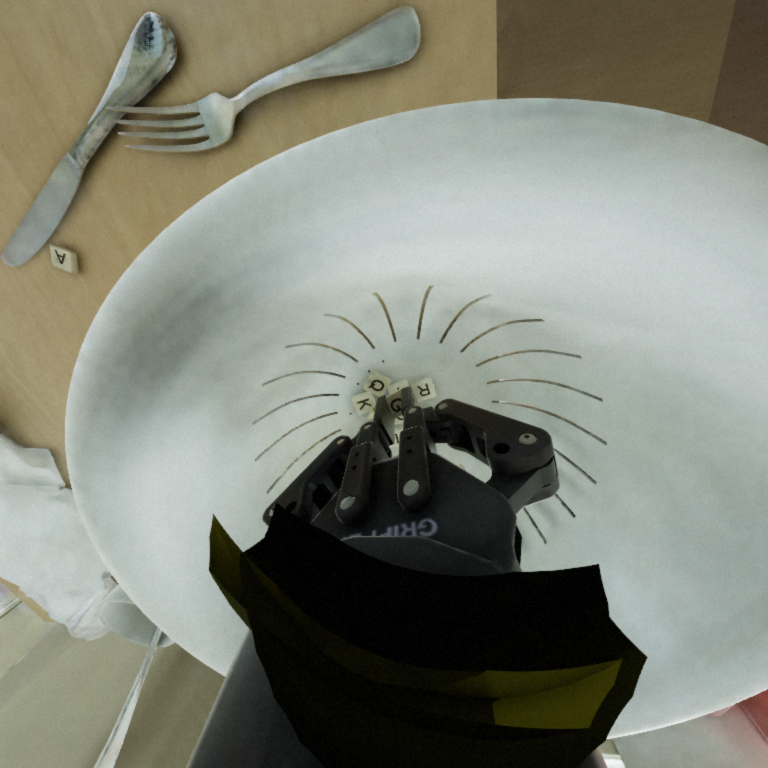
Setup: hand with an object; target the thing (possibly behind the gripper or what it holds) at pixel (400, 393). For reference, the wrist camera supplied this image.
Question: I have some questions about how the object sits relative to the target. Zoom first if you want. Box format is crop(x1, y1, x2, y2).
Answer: crop(350, 350, 450, 450)
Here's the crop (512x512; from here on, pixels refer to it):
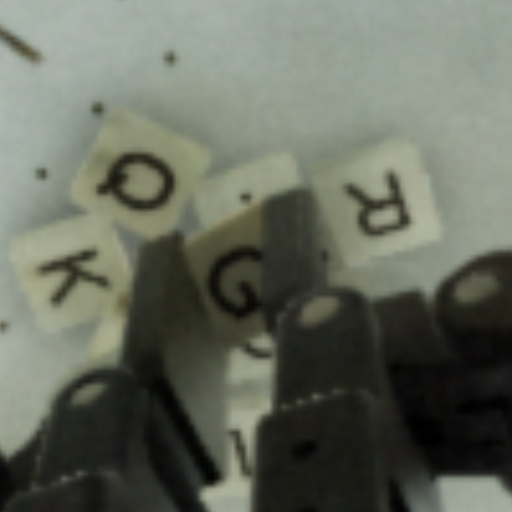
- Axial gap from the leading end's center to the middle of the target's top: 20.0 mm
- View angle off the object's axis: 18°

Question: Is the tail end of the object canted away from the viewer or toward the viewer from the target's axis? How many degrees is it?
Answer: Can't tell exactly from this view: somewhere between 13° toward and 16° away. A closer look or another angle would help.
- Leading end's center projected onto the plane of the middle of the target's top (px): [249, 222]
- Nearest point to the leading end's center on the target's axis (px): [256, 270]
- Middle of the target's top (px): [258, 222]

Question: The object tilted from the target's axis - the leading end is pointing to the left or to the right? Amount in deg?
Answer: Can't tell exactly from this view: somewhere between 12° left and 18° right. A closer look or another angle would help.
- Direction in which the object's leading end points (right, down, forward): [0.13, -0.22, 0.97]
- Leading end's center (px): [246, 270]

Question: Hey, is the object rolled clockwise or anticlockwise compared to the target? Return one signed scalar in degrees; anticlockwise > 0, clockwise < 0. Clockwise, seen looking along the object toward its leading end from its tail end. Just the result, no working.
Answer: 10

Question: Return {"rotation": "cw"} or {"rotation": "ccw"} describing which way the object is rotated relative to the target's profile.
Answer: {"rotation": "ccw"}
